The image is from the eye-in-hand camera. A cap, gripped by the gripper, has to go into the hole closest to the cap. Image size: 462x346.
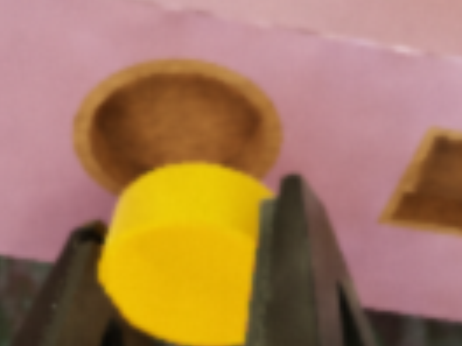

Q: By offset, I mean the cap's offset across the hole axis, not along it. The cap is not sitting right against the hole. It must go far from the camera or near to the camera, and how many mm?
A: Near to the camera, by 3 mm.
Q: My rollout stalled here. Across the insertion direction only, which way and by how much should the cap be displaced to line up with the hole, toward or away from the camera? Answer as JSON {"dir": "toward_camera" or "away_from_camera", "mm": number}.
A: {"dir": "toward_camera", "mm": 3}
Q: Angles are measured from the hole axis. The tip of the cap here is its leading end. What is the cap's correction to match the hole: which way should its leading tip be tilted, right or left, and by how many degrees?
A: Left, 8 degrees
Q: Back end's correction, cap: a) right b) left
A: a
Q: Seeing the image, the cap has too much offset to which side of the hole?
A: The right
